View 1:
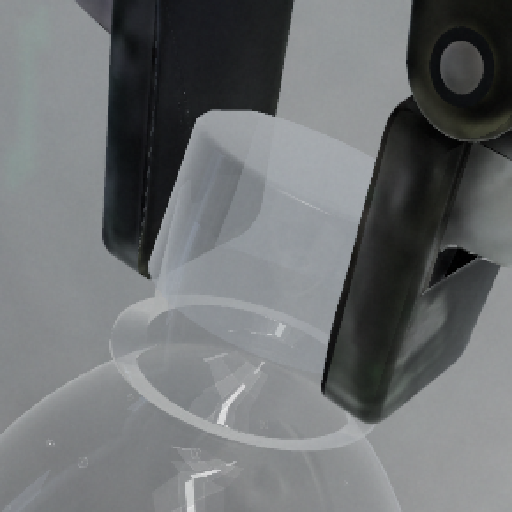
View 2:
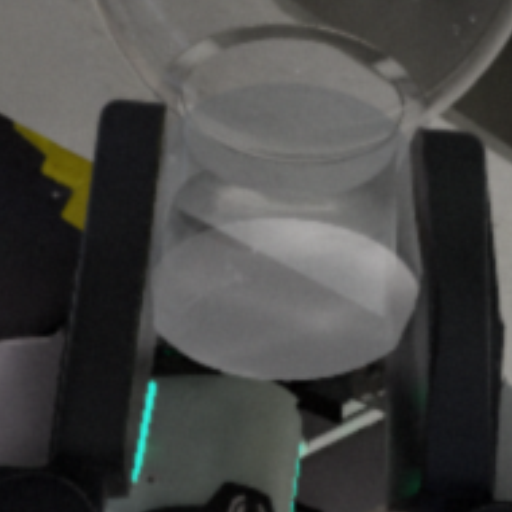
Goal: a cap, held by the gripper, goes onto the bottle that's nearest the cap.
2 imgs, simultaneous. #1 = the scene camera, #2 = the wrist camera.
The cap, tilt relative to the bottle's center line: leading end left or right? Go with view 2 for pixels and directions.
Left
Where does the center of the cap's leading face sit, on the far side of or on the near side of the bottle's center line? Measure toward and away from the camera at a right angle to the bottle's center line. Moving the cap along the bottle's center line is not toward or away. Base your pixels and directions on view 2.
Near side
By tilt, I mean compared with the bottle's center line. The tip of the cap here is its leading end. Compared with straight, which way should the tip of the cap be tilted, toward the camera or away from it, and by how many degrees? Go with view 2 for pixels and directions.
Toward the camera, 5°
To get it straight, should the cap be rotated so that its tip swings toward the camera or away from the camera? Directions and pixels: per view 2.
Toward the camera
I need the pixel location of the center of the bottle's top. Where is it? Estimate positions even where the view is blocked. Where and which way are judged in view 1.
x=253, y=358
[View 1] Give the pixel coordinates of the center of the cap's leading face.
x=272, y=307
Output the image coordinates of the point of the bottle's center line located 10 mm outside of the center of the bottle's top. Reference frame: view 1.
x=275, y=284
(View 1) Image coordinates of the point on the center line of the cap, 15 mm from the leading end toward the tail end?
x=318, y=190
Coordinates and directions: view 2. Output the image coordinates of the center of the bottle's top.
x=289, y=133
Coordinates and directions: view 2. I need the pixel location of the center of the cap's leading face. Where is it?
x=286, y=176
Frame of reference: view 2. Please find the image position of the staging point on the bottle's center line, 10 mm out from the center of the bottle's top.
x=282, y=202
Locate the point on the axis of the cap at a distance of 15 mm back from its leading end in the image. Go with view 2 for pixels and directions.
x=283, y=284
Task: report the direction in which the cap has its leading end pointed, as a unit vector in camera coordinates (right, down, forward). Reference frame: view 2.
[0.01, -0.69, 0.72]
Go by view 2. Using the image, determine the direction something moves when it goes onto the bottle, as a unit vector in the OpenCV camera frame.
[0.07, -0.74, 0.67]
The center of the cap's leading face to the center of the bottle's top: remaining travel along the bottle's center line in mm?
6.9 mm
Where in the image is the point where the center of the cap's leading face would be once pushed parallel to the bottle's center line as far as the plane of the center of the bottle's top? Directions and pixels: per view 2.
x=290, y=129
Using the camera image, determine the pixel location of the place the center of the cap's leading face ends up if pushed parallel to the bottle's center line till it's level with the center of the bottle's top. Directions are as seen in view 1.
x=257, y=357
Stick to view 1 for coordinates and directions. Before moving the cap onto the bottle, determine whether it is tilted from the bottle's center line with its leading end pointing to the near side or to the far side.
Near side
